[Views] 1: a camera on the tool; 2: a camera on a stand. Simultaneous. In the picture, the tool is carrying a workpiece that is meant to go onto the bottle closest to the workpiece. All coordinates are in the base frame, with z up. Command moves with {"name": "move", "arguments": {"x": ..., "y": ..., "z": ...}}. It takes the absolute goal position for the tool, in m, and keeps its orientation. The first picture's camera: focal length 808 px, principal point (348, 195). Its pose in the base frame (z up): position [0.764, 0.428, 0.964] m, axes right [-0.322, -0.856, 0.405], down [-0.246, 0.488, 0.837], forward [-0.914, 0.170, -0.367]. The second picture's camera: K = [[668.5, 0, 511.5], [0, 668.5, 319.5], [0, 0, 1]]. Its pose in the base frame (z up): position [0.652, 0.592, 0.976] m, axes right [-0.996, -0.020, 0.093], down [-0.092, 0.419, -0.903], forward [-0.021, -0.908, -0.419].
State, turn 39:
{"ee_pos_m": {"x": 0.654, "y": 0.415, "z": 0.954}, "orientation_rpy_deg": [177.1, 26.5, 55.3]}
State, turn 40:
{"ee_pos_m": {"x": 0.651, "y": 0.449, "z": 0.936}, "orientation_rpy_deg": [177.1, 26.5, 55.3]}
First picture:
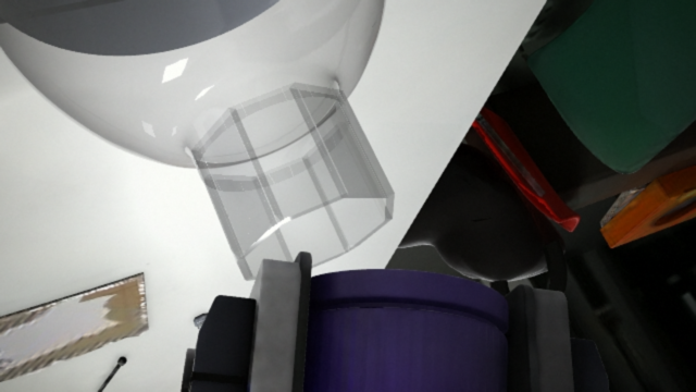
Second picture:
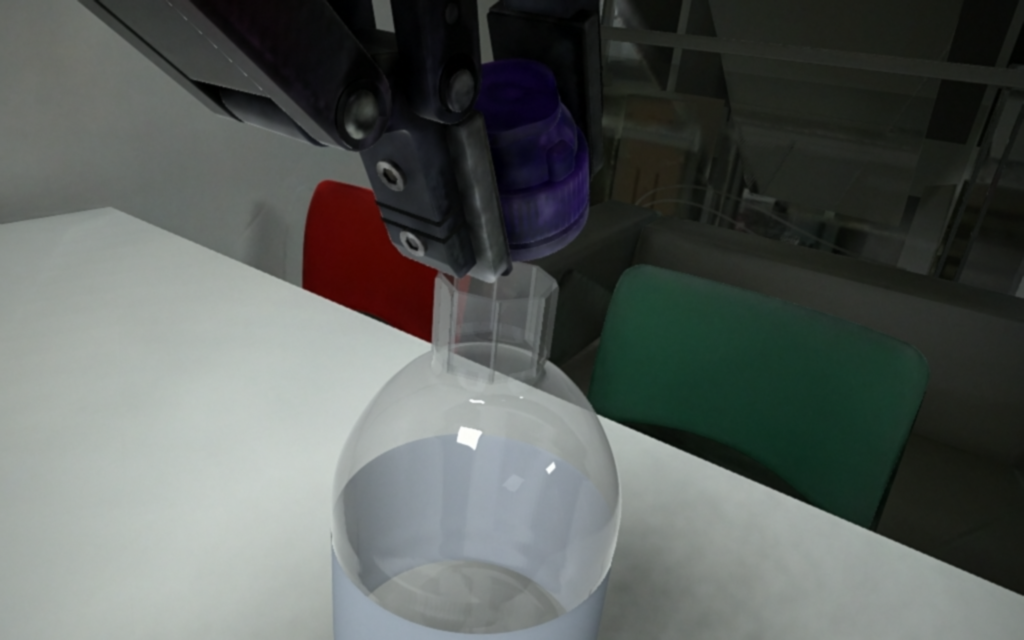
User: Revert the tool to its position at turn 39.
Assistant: {"name": "move", "arguments": {"x": 0.654, "y": 0.415, "z": 0.954}}
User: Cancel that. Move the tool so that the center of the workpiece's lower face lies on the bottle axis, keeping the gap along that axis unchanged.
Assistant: {"name": "move", "arguments": {"x": 0.653, "y": 0.455, "z": 0.936}}
